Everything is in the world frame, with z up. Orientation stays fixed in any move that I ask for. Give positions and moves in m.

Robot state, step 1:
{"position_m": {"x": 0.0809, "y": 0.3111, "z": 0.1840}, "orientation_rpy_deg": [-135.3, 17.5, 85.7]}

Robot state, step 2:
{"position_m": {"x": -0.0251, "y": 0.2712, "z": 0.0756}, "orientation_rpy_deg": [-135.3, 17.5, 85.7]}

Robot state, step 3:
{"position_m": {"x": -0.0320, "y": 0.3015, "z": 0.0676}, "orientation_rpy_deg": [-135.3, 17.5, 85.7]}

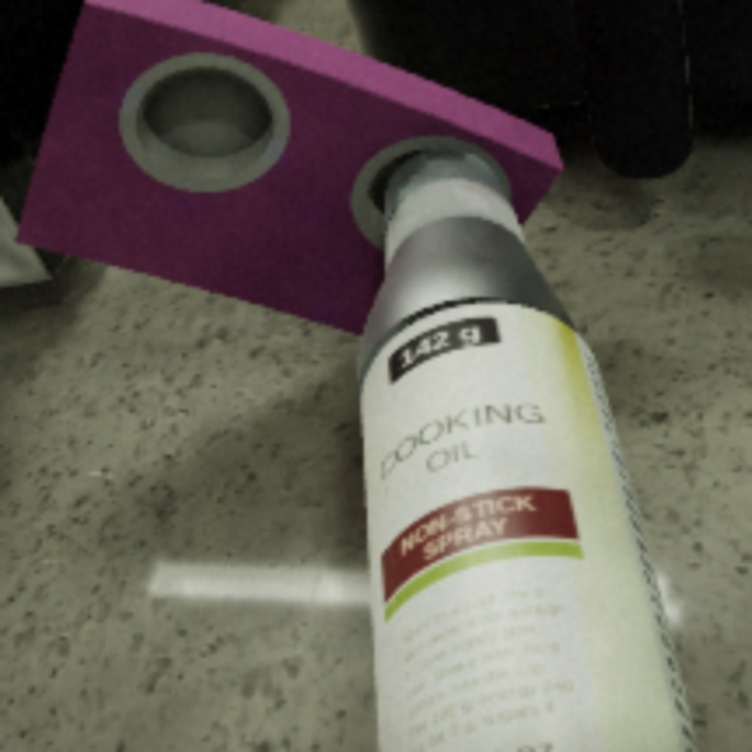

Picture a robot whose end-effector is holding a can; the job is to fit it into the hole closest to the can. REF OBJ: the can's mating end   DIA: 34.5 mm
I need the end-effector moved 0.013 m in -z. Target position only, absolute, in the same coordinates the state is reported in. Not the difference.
{"x": -0.0320, "y": 0.3015, "z": 0.0546}

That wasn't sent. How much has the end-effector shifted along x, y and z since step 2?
{"x": -0.0069, "y": 0.0303, "z": -0.0080}

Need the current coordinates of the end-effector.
{"x": -0.0320, "y": 0.3015, "z": 0.0676}
